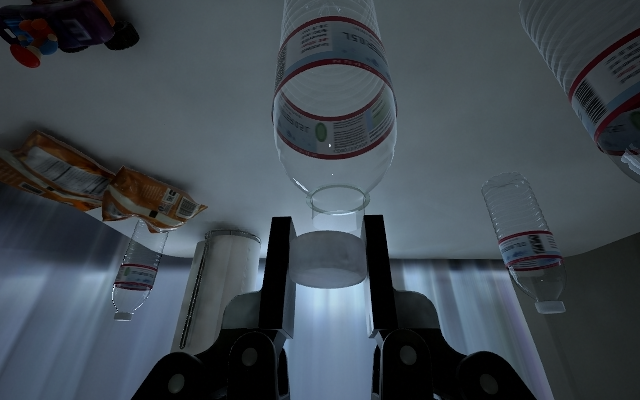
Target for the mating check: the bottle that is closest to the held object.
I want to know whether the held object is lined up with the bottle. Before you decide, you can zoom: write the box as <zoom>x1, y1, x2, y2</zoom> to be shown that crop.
<zoom>250, 130, 420, 300</zoom>
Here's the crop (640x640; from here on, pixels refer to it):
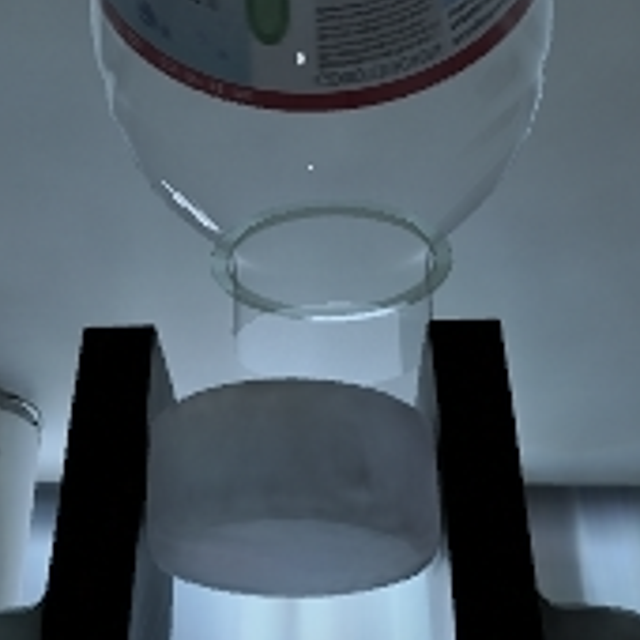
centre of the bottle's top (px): (332,348)
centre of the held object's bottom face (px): (291,442)
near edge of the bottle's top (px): (333,302)
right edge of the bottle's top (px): (435,347)
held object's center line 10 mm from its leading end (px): (291,543)
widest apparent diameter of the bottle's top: 202 px
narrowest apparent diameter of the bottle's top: 84 px
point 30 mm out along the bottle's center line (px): (339,632)
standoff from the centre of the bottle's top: 14 mm
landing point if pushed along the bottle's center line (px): (290,315)
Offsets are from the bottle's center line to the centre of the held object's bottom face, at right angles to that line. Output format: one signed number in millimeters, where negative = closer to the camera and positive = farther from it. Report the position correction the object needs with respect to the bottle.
8
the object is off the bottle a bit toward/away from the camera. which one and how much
toward, 8 mm
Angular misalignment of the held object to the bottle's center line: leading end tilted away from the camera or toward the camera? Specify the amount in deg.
away, 4°
